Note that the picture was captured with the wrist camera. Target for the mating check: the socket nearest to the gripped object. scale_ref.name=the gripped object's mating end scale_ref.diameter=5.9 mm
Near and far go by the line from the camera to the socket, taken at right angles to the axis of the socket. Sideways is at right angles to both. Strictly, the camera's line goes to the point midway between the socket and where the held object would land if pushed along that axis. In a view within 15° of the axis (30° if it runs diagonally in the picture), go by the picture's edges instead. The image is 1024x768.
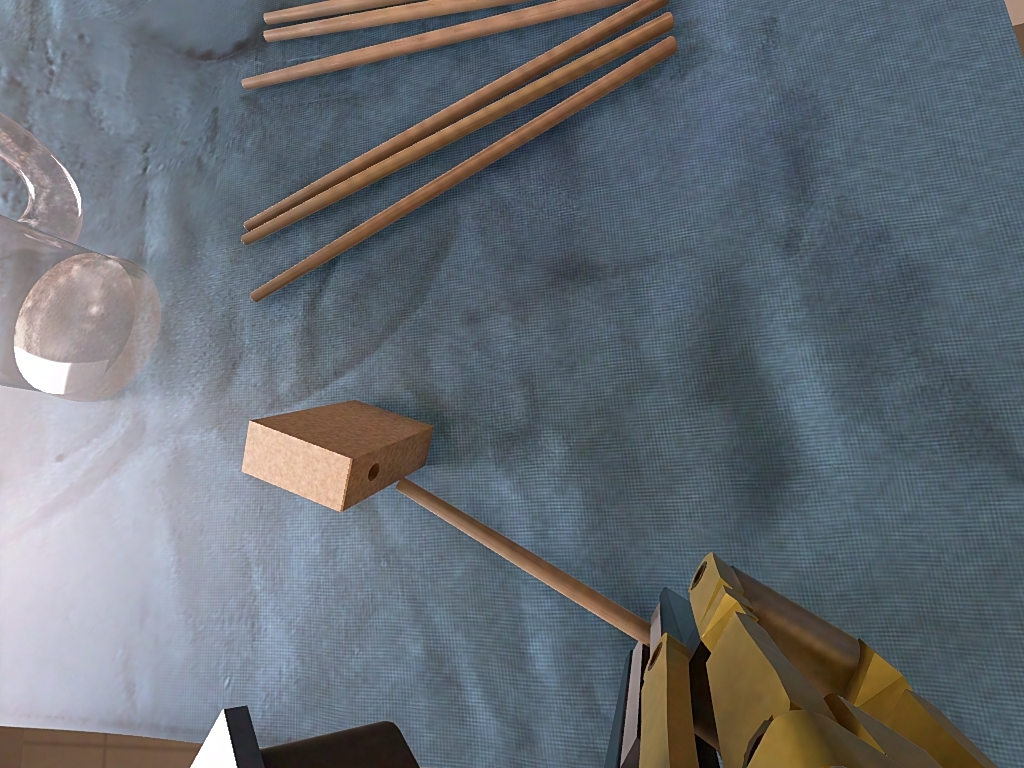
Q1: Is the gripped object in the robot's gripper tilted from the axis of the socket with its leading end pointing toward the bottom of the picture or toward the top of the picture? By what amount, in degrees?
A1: 10° up
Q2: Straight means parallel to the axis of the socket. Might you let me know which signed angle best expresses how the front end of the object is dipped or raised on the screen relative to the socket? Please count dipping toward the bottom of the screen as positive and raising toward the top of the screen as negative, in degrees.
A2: -10°
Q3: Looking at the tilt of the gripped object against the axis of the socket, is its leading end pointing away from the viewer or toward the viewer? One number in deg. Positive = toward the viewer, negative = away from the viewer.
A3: 9
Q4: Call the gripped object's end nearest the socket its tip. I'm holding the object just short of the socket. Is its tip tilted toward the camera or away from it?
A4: Toward the camera.
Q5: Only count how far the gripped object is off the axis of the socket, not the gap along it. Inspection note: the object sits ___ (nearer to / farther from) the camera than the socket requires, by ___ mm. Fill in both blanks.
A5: Farther from, 8.7 mm
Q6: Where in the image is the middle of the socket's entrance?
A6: (373, 472)
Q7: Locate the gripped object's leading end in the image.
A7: (399, 482)
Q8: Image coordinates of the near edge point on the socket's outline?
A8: (369, 470)
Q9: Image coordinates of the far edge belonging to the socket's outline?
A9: (377, 473)
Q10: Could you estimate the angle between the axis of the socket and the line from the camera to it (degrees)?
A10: 63
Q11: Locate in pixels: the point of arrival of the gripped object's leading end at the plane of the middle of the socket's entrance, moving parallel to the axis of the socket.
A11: (383, 476)
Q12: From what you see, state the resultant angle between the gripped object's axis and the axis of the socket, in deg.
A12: 14
